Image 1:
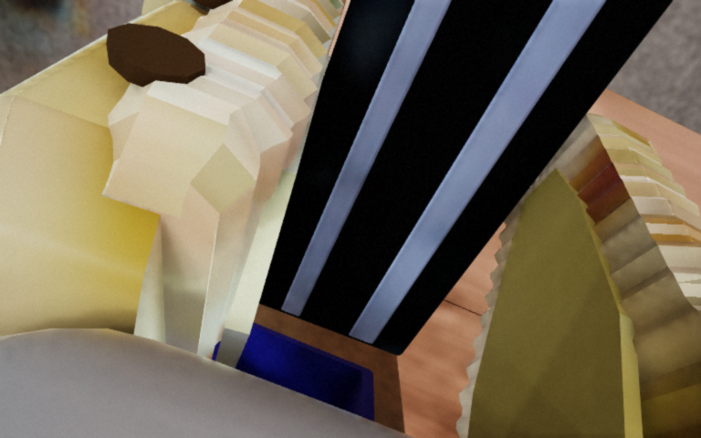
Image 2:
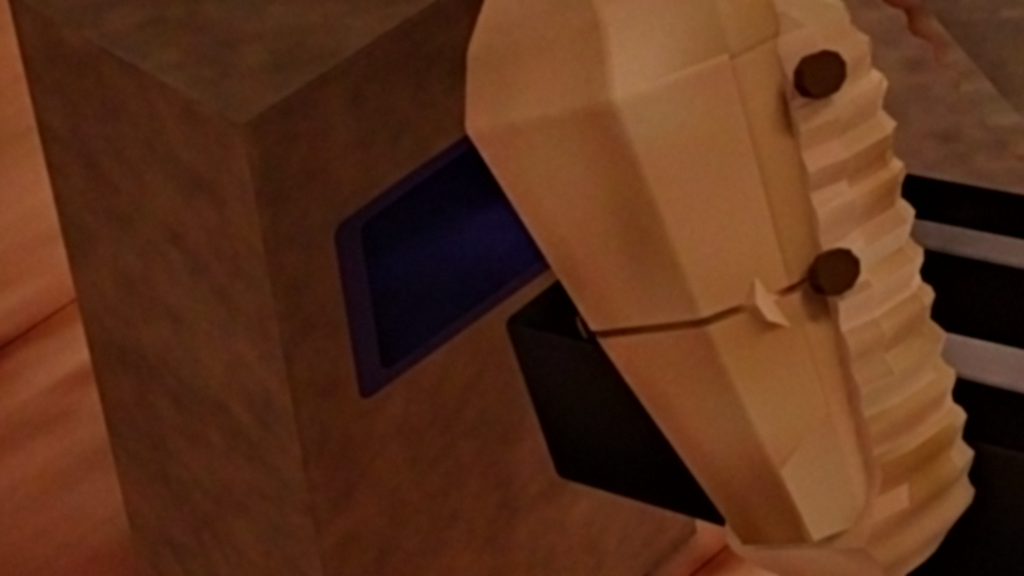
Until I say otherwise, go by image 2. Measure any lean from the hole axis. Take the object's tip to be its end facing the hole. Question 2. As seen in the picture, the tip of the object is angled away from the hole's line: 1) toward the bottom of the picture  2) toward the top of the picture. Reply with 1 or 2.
1

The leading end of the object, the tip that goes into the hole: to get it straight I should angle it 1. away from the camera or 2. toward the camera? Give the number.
2

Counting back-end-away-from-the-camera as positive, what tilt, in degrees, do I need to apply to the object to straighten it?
11 degrees

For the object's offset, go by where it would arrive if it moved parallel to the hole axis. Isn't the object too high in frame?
No

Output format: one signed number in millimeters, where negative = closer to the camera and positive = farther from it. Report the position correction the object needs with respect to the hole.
-1
